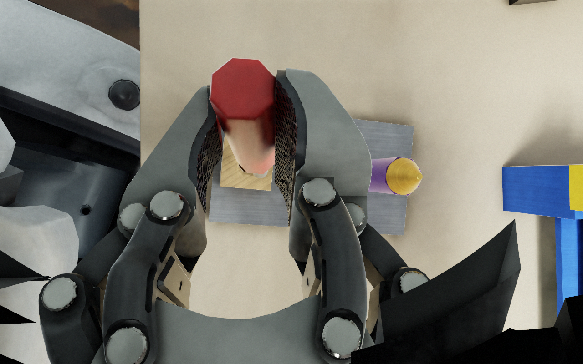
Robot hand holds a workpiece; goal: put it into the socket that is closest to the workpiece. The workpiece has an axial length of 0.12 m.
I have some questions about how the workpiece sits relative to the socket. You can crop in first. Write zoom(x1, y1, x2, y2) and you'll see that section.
zoom(220, 110, 320, 210)
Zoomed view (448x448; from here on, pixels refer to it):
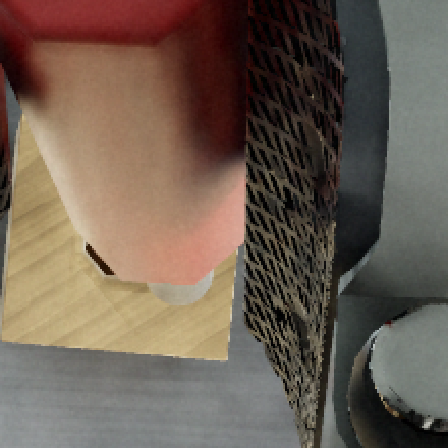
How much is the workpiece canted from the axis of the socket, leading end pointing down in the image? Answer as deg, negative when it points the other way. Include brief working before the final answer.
Leading end at (179, 273)
50 mm back along its center line: (159, 177)
If it were straight, that would be at (234, 269)
The difference has a component of 92.5 px up in the image
At about 10.11 px/mm, that's 92.5 / 10.11 = 9.1 mm
Its rear end leans asin(9.1 / 50) = 10° that way, so its leading end points down in the image
Answer: 10
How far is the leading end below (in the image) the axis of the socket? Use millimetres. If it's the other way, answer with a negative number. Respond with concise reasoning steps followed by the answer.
Leading end at (179, 273), socket at (125, 238)
Gap along the axis ≈ 11.8 mm
Pushed straight in, it lands at (169, 274)
Its miss has a component of 35.6 px down in the image
Scale that way ≈ 7.57 px/mm
Offset = 35.6 / 7.57 = 4.7 mm
Answer: 4.7
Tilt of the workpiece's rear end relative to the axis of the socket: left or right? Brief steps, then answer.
Leading end at (179, 273)
50 mm back along its center line: (159, 177)
If it were straight, that would be at (234, 269)
The difference has a component of 72.8 px left
At about 10.05 px/mm, that's 72.8 / 10.05 = 7.2 mm
Its rear end leans asin(7.2 / 50) = 8° that way, so its leading end points right
Answer: left
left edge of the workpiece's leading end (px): (145, 274)
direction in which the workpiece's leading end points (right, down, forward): [-0.04, 0.16, 0.99]
